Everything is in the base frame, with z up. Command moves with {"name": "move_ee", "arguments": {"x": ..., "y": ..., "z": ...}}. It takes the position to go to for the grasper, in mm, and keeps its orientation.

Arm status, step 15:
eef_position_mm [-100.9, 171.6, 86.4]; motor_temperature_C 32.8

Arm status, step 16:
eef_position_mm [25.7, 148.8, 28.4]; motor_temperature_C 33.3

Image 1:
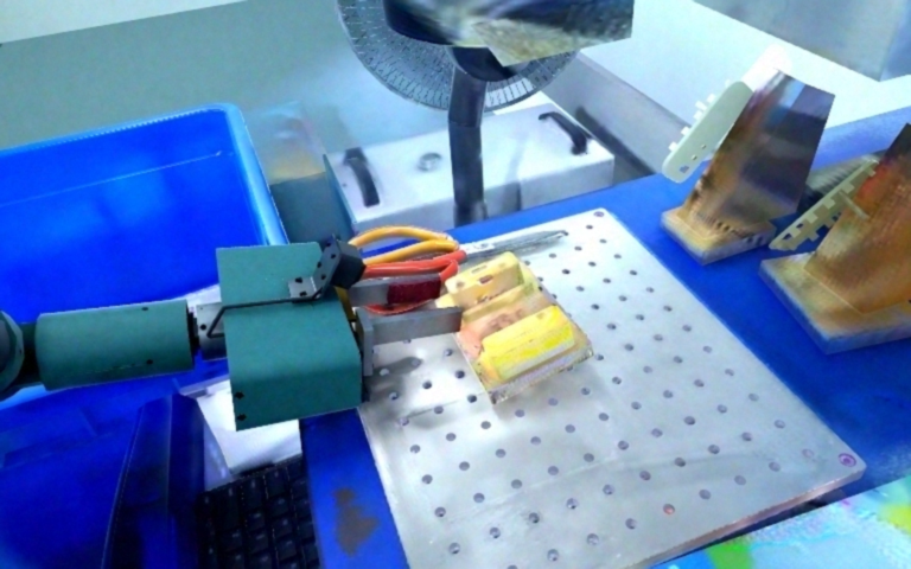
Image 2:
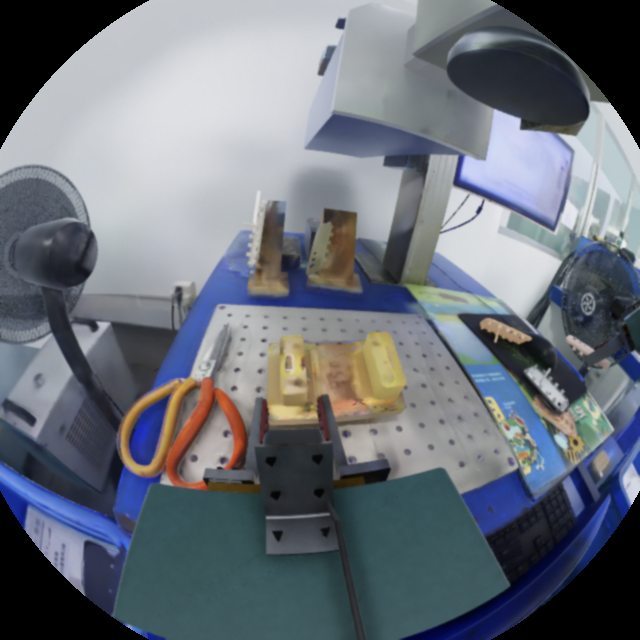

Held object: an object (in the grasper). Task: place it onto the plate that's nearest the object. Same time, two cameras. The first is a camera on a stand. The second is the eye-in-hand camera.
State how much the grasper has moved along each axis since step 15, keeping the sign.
[126.6, -22.8, -58.0]
